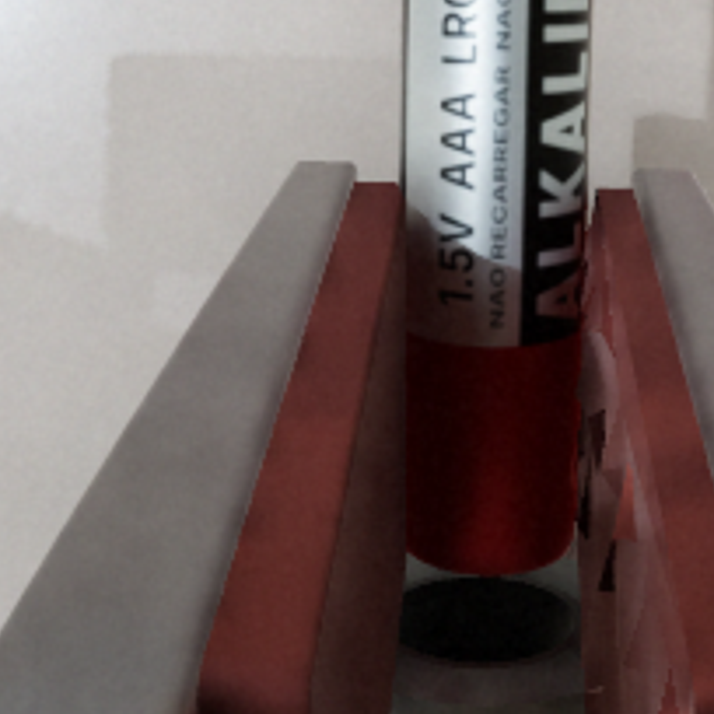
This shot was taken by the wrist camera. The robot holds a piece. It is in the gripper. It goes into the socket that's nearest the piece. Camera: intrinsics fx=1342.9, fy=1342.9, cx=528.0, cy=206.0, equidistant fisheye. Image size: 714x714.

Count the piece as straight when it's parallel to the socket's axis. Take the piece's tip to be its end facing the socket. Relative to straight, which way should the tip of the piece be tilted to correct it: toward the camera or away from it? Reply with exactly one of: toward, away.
toward
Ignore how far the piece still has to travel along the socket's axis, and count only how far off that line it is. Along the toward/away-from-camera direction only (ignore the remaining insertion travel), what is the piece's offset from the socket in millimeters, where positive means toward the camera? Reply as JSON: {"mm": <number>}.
{"mm": -2.2}
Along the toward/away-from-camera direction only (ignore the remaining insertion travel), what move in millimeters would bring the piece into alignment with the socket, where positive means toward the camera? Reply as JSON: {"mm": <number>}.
{"mm": 2.2}
